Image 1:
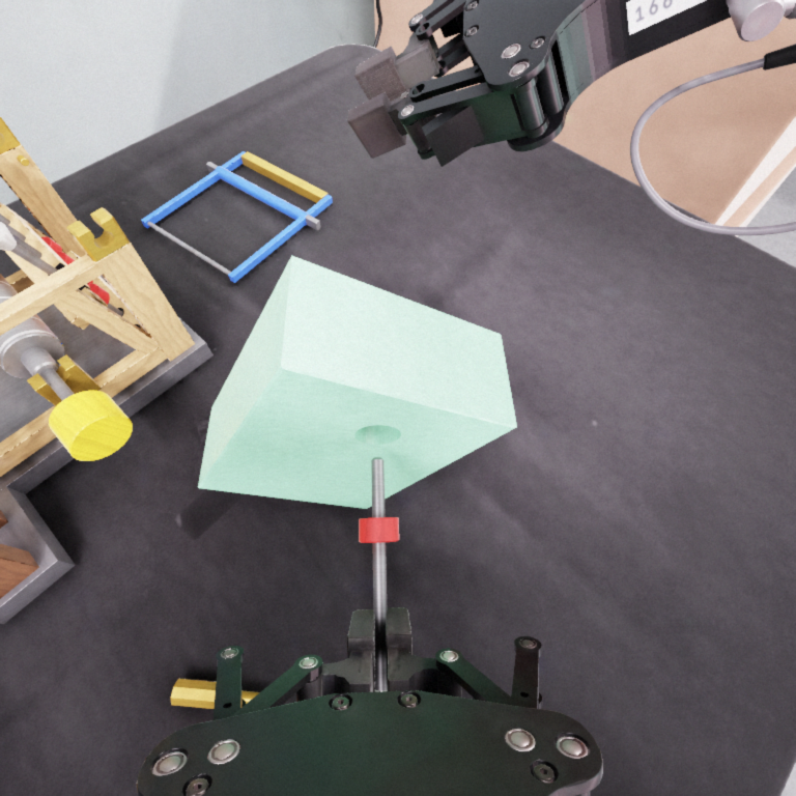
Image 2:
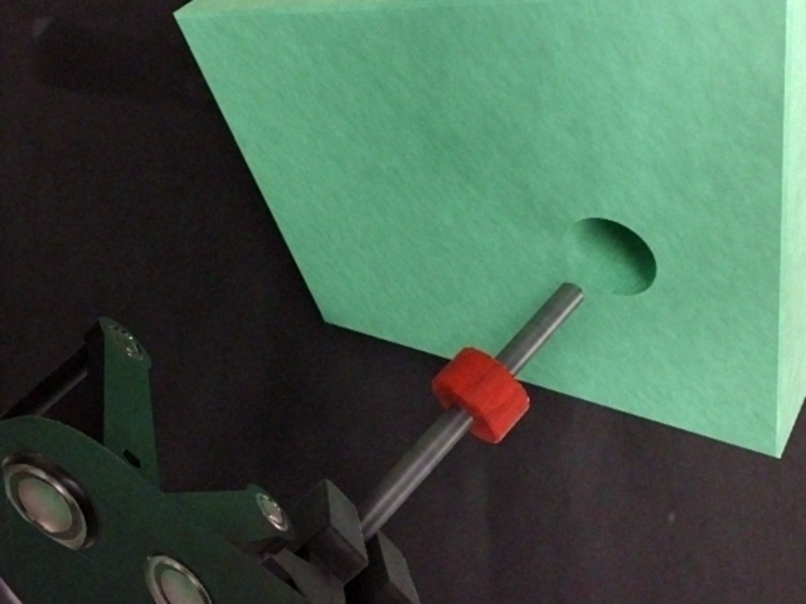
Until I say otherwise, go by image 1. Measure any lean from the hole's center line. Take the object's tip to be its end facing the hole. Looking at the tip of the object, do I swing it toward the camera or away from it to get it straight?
Away
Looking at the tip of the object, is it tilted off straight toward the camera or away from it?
Toward
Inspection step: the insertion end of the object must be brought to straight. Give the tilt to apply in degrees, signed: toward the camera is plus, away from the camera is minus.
-14°
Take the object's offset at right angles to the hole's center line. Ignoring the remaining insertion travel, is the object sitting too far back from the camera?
Yes.
